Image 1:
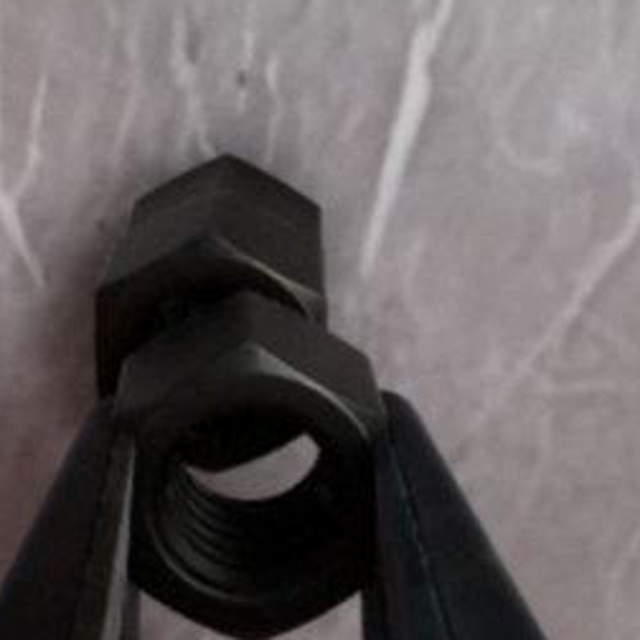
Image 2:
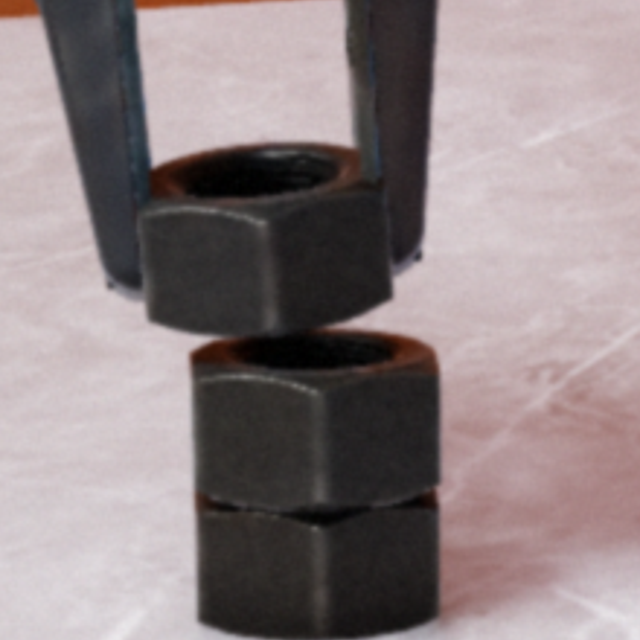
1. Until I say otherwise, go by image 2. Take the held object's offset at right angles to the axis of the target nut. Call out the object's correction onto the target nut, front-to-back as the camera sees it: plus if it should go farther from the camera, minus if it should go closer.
-3.3 mm
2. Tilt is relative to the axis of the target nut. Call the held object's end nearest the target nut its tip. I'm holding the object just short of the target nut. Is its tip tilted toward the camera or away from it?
Away from the camera.
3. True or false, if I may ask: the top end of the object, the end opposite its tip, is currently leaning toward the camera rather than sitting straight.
True
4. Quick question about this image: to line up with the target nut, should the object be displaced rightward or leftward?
It should be displaced rightward.
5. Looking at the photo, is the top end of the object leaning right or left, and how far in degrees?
Left, 4°
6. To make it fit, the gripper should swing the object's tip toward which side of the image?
Left
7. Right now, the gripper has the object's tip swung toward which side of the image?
Right
